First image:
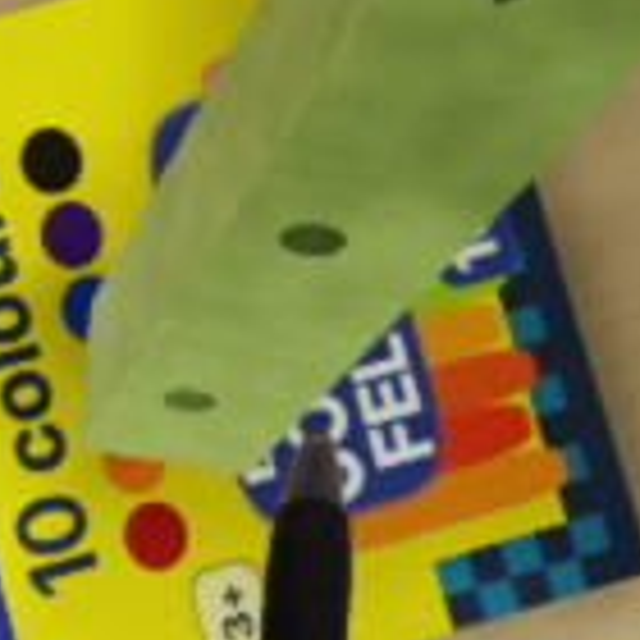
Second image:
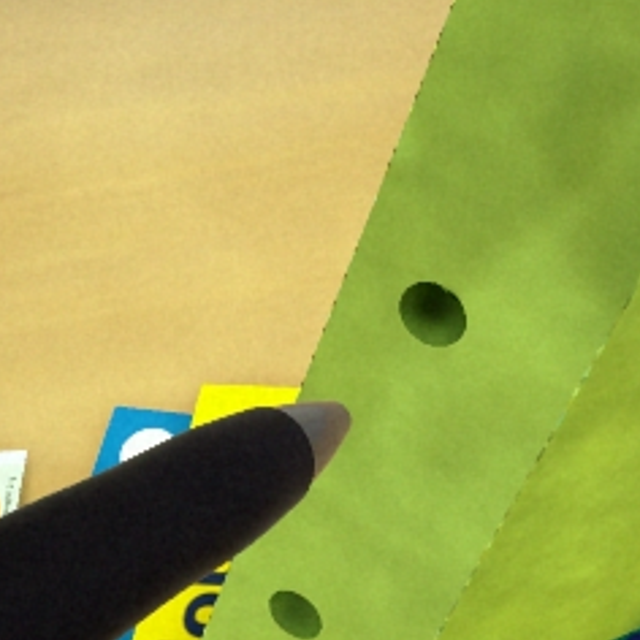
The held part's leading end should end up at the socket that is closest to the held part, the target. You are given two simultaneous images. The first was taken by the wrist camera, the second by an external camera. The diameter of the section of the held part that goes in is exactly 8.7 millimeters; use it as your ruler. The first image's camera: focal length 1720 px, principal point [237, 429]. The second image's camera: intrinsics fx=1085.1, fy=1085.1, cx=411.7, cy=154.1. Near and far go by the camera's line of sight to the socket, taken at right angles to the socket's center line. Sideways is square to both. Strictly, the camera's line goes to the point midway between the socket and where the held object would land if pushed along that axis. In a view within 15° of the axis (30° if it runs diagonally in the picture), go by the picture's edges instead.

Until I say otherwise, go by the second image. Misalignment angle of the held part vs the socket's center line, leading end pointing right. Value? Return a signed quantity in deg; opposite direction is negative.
+10

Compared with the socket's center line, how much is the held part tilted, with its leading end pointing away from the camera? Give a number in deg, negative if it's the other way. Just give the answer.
+15

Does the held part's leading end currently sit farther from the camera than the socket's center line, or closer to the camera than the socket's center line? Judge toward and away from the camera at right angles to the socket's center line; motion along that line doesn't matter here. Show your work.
The second image: leading end at [335, 419], socket at [432, 314]
The first image: leading end at [318, 436], socket at [313, 240]
Let g be the gap along the axis, d the offset away from the second image's camera, and s the offset to the right in the second image
s ≈ -1.0 mm
In the second image it looks 14.7 mm out along the axis: 0.6 g + 0.8 d = 14.7
In the first image it looks 25.9 mm out along the axis: 0.88 g + 0.41 d + 0.24 s = 25.9
Solving: g = 32.5 mm, d = -6.0 mm
So: Closer
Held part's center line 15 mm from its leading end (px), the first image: [311, 526]
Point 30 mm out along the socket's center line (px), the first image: [302, 434]
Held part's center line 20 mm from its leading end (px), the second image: [232, 478]
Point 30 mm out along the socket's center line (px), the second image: [327, 444]
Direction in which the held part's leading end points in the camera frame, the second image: [0.38, -0.03, 0.92]
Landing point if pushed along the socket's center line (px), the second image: [449, 281]
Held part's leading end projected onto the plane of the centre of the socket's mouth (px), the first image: [328, 222]
